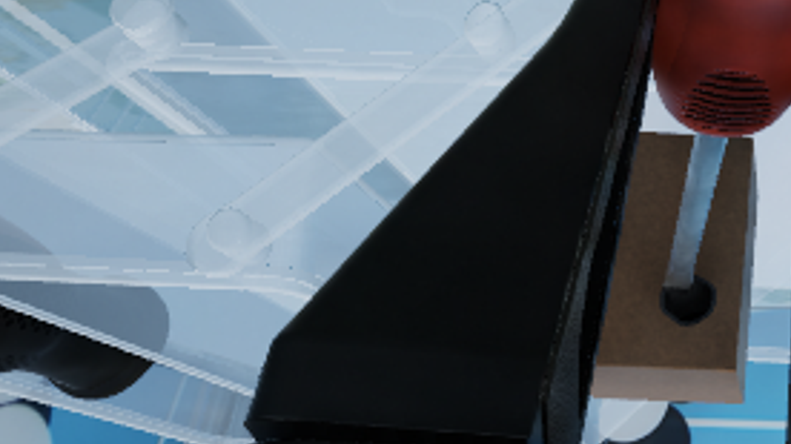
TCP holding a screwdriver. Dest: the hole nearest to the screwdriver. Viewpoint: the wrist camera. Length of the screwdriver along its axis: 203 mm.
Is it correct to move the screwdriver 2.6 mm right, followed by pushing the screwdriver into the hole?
No. Swing the screwdriver's back end 8° left and 4° down in the image, pivoting on its leading end. Then make that move, and push it straight in.

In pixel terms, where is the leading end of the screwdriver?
(675, 291)

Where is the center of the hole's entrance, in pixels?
(688, 298)

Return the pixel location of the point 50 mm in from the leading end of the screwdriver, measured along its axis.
(694, 207)

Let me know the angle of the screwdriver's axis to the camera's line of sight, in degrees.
17°

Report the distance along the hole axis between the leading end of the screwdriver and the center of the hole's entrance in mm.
Can't tell exactly when looking along the axis: roughly 0 to 12 mm. A look from the side would settle it.

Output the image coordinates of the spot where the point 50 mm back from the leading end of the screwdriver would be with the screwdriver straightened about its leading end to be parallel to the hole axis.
(650, 223)
